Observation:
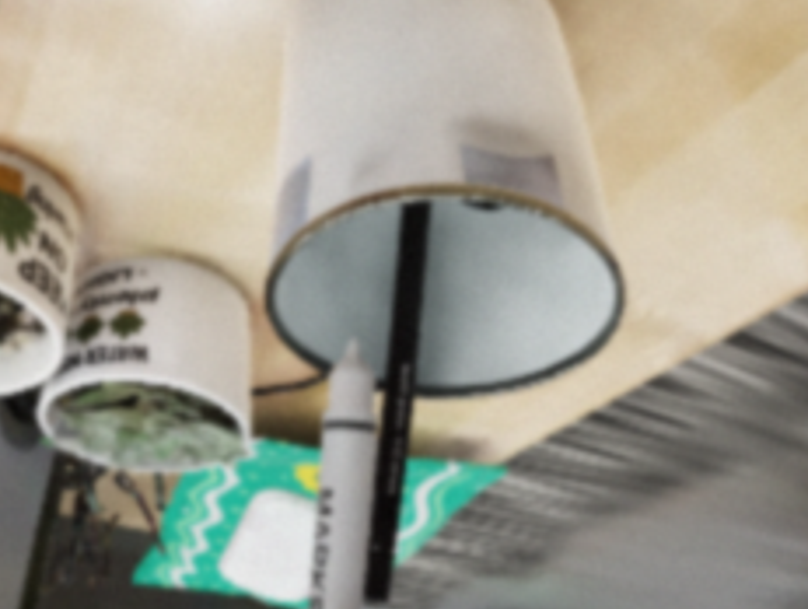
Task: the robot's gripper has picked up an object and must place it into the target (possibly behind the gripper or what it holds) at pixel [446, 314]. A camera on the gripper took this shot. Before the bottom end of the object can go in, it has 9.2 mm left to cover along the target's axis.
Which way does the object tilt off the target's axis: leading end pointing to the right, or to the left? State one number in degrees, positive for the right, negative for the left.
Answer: 3.2

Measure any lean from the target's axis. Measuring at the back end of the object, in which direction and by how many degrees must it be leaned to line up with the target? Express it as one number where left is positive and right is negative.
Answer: -3.2°

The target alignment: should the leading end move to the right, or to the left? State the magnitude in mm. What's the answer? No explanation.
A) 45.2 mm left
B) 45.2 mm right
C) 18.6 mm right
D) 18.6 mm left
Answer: C

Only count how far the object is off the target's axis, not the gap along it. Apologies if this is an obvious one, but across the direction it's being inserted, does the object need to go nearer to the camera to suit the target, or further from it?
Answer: further

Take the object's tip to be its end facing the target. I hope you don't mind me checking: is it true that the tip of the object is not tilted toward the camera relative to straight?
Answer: No

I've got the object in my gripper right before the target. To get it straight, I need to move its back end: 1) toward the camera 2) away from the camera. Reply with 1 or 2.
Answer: 1
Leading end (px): (353, 338)
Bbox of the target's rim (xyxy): [276, 200, 614, 397]
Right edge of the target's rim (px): (614, 320)
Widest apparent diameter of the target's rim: 338 px
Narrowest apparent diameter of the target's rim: 196 px
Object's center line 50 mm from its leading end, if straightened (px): (347, 585)
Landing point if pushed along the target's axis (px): (353, 300)
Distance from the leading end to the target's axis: 19.3 mm
